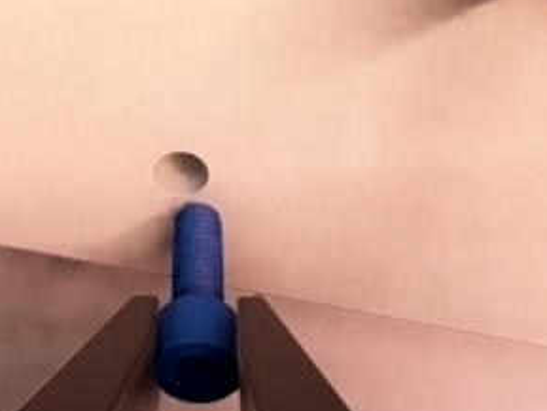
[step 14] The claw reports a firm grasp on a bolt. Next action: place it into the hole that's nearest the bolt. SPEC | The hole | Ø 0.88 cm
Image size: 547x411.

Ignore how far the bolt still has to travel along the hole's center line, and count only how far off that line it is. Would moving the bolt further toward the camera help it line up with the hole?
Yes
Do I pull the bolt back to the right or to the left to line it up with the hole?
left
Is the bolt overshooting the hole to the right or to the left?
right
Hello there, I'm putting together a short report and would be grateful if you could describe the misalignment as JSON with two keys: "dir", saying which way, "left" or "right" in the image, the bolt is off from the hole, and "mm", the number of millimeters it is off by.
{"dir": "right", "mm": 3.2}
